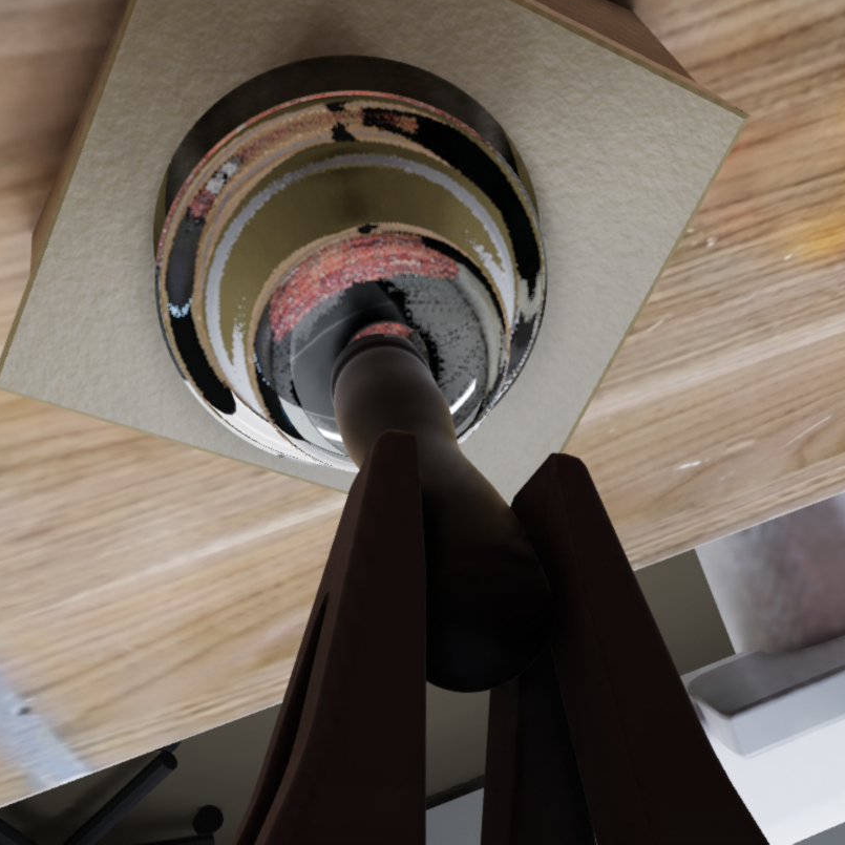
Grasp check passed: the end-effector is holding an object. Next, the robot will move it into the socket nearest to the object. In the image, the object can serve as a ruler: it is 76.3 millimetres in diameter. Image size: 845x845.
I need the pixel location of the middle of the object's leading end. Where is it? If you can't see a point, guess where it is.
(359, 285)

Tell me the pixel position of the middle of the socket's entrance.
(354, 247)

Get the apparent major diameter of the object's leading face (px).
390 px

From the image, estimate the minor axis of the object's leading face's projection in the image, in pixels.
373 px

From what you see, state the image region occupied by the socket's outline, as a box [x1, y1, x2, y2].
[154, 55, 539, 413]

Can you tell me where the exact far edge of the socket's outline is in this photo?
(376, 412)

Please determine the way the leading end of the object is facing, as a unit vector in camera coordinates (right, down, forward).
[-0.23, -0.26, 0.94]

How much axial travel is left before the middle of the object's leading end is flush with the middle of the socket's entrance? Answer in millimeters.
10.8 mm

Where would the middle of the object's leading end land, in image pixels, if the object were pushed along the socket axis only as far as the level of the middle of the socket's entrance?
(356, 266)

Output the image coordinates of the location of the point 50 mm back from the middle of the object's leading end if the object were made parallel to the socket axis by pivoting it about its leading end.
(376, 407)

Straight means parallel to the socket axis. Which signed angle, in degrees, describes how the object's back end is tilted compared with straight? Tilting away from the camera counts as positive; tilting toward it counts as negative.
-8°

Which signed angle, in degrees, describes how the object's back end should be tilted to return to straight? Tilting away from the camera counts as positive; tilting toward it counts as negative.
+8°

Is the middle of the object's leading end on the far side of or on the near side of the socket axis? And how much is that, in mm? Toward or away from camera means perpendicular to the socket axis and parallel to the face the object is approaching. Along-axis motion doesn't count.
Far side, 4.1 mm

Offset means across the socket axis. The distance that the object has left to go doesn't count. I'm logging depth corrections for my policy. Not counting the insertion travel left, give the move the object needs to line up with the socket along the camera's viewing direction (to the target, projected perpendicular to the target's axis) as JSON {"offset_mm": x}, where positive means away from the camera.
{"offset_mm": -4.1}

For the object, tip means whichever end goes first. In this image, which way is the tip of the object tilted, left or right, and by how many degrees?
Left, 3 degrees

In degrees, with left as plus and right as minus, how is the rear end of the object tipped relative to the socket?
-3°
